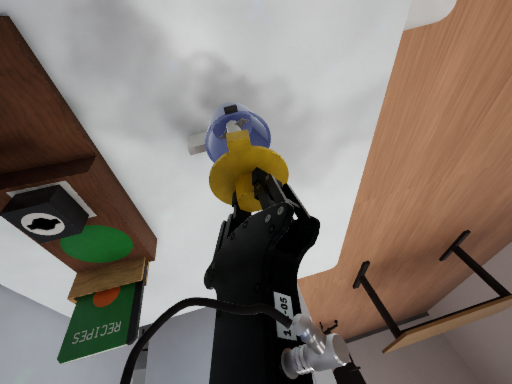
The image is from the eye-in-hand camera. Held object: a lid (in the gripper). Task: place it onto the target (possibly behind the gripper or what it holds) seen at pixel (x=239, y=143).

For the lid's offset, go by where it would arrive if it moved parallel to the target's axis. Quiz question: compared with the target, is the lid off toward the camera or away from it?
Away from it
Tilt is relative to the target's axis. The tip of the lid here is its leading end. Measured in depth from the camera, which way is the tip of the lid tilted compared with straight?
Toward the camera
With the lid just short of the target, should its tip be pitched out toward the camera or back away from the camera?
Back away from the camera
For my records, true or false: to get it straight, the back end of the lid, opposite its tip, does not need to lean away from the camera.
True
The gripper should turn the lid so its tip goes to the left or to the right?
So the tip goes to the left.
